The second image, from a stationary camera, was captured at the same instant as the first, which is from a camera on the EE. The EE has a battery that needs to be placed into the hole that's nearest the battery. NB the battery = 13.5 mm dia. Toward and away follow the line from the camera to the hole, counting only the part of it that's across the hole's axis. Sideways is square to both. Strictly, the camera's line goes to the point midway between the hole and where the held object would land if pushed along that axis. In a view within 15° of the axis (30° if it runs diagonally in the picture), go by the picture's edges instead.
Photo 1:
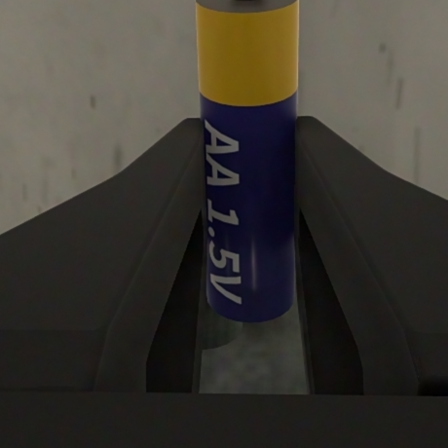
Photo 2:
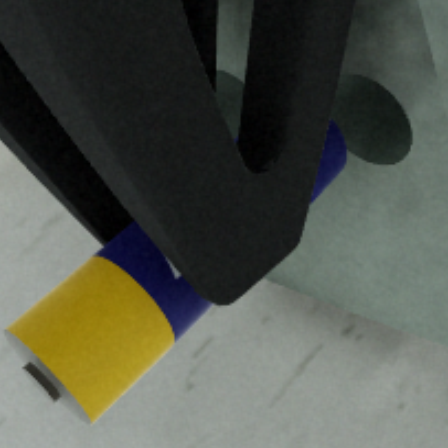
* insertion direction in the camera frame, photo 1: [-0.03, 0.91, 0.41]
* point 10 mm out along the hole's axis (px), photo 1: [198, 265]
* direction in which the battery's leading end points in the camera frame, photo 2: [0.62, -0.53, 0.57]
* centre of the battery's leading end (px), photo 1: [250, 297]

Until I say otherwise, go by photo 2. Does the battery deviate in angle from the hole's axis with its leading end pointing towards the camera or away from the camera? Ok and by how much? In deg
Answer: away, 6°

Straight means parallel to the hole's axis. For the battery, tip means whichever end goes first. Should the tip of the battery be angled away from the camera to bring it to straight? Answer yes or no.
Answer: no
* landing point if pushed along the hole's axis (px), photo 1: [248, 315]
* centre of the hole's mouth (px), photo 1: [195, 320]
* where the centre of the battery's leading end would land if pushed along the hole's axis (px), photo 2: [321, 126]
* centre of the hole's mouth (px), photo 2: [365, 121]
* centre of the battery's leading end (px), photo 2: [307, 138]
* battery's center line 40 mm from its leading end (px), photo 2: [102, 328]

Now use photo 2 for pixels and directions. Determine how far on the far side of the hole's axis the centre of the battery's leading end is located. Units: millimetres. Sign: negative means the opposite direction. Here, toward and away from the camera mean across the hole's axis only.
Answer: 7.9

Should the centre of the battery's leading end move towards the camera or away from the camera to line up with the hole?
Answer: towards

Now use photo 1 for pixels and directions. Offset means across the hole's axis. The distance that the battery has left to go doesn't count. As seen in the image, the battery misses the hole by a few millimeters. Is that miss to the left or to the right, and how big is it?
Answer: To the right, 8.3 mm

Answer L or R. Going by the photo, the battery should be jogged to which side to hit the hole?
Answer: L

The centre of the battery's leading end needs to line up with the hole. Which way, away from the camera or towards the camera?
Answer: towards
